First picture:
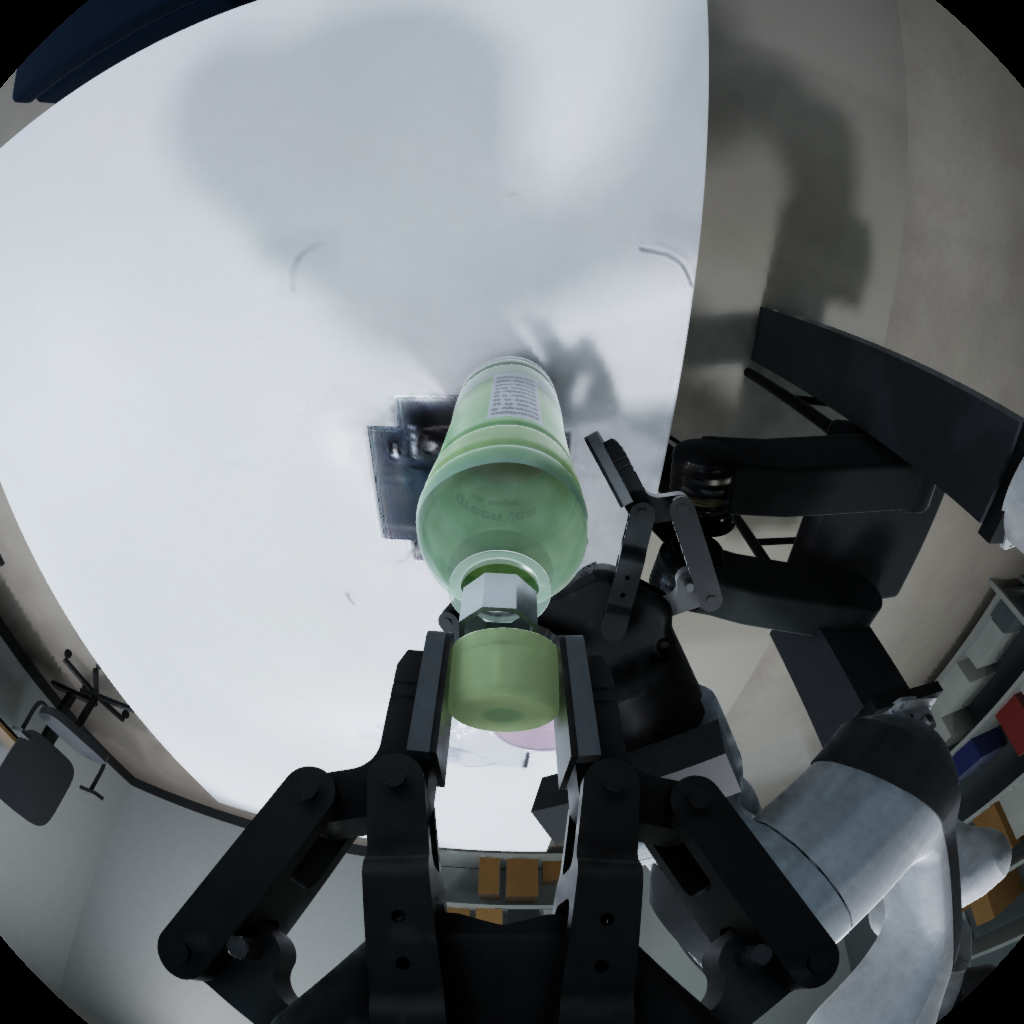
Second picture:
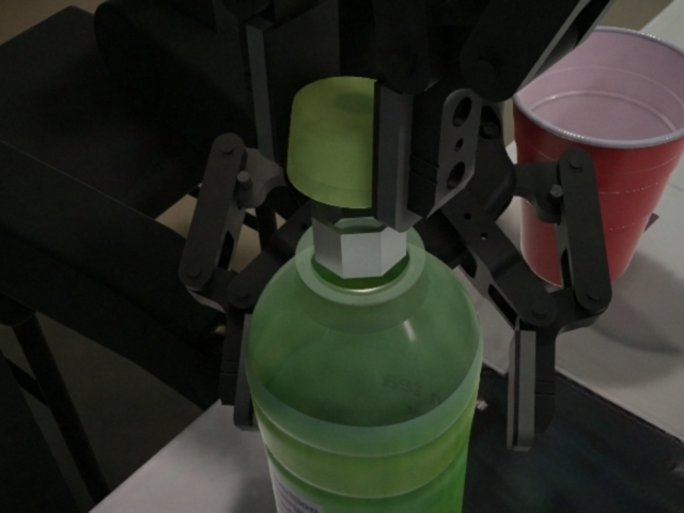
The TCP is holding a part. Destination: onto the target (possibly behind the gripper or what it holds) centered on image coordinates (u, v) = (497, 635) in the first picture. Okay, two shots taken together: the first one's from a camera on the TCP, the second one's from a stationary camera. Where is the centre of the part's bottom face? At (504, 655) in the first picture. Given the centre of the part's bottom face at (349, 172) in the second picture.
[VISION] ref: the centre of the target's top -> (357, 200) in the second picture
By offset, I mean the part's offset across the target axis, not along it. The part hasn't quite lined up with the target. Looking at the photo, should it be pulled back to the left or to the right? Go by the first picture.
It should be pulled back to the left.
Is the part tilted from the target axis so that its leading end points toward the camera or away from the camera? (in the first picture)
toward
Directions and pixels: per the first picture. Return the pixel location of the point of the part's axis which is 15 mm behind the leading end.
(503, 705)
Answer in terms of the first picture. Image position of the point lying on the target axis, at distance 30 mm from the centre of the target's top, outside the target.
(493, 724)
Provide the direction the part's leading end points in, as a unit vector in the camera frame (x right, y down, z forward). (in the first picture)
[0.01, -0.69, 0.73]
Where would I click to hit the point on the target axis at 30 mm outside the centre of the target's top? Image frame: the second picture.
(353, 96)
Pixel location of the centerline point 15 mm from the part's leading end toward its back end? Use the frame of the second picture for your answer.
(355, 115)
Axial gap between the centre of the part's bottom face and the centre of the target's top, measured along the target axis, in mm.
7.4 mm
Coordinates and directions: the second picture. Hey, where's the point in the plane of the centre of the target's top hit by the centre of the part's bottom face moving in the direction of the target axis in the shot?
(350, 196)
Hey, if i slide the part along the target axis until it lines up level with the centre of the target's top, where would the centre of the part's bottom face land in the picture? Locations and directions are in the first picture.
(505, 635)
